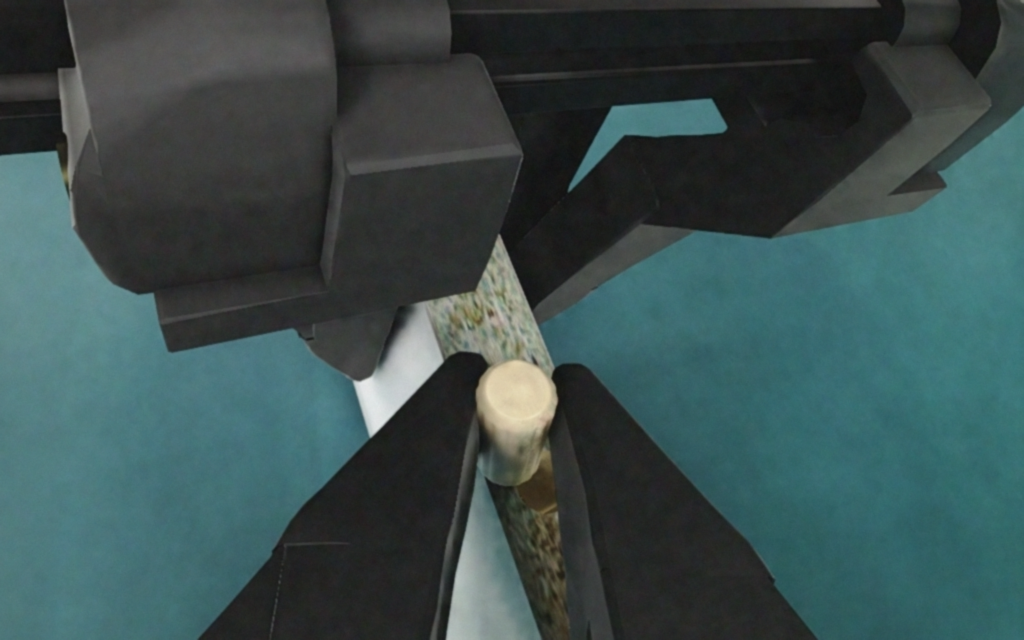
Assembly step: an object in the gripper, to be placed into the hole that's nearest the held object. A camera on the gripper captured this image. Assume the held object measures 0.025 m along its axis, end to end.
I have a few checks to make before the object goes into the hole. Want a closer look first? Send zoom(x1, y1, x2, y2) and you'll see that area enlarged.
zoom(320, 270, 690, 640)
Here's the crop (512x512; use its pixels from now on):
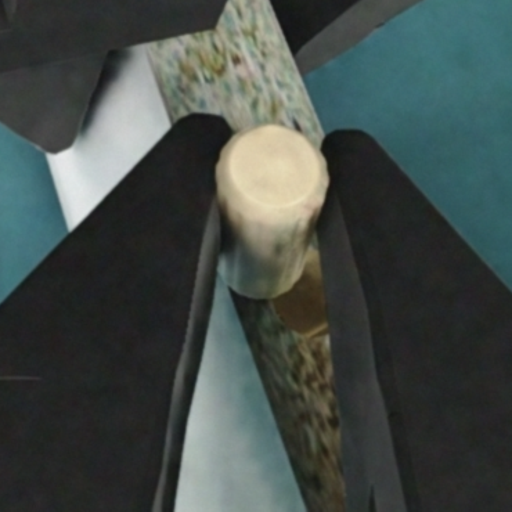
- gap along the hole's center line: 3.8 mm
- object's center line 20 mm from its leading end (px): (270, 186)
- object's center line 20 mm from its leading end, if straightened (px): (340, 183)

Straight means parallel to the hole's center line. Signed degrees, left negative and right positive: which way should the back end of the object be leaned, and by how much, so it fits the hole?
+15°

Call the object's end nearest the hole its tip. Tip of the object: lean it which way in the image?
Left
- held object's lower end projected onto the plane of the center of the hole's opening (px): (246, 273)
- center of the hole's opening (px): (312, 292)

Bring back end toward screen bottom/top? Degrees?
Toward screen top, 2°

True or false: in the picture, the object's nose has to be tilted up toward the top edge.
False
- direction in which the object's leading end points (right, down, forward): [-0.05, 0.44, 0.89]
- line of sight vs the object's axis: 16°
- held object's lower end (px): (258, 261)
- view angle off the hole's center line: 26°
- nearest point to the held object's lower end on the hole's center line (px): (326, 281)

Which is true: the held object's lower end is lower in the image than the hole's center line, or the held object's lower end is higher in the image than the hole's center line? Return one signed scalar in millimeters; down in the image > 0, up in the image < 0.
-1.2

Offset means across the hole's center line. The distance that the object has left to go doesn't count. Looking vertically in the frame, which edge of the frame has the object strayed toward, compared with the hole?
The top edge
